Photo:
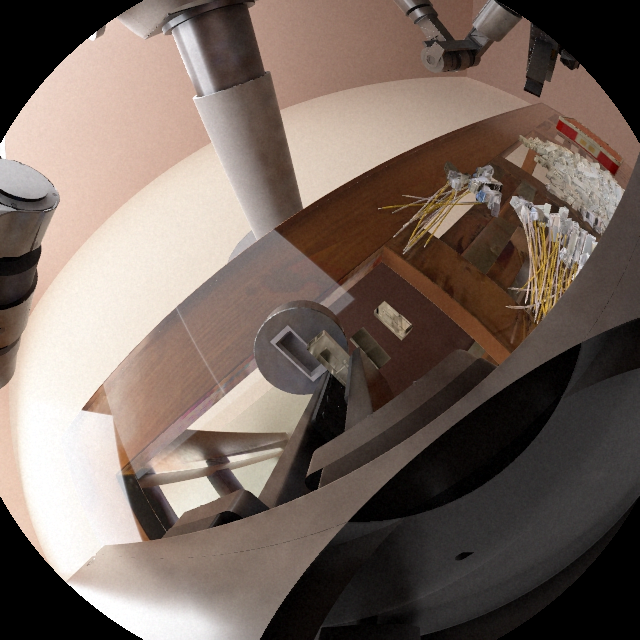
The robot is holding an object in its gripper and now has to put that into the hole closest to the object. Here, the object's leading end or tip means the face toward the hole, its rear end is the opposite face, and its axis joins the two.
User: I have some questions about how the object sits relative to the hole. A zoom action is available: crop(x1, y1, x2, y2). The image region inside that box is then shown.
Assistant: crop(210, 240, 380, 410)
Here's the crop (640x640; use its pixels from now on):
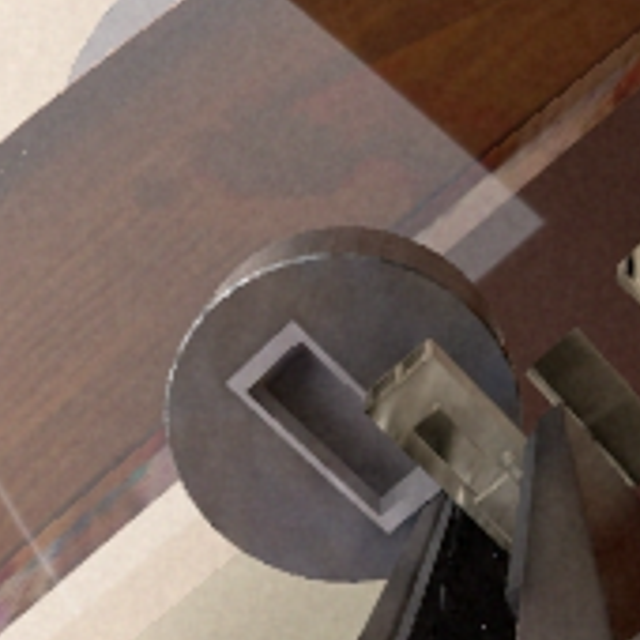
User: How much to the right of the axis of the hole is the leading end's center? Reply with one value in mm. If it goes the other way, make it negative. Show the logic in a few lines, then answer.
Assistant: Leading end at [471, 437], hole at [341, 432]
Gap along the axis ≈ 18.3 mm
Pushed straight in, it lands at [462, 386]
Its miss has a component of 121.1 px to the right
Scale that way ≈ 6.69 px/mm
Offset = 121.1 / 6.69 = 18.1 mm
Answer: +18.1
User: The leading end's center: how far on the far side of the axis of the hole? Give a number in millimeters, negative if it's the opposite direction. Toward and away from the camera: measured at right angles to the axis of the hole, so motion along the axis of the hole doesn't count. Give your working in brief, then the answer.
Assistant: Leading end at [471, 437], hole at [341, 432]
Gap along the axis ≈ 18.3 mm
Pushed straight in, it lands at [462, 386]
Its miss has a component of 45.4 px nearer to the camera
Scale that way ≈ 6.17 px/mm
Offset = 45.4 / 6.17 = 7.4 mm
Answer: -7.4
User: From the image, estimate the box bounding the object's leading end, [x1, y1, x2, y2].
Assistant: [367, 335, 569, 529]
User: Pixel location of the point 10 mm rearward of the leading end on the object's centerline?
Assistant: [476, 471]
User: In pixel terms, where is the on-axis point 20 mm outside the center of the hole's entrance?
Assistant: [332, 492]
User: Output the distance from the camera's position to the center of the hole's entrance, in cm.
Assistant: 14.4 cm
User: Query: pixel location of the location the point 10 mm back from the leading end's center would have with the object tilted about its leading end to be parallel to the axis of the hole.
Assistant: [476, 470]
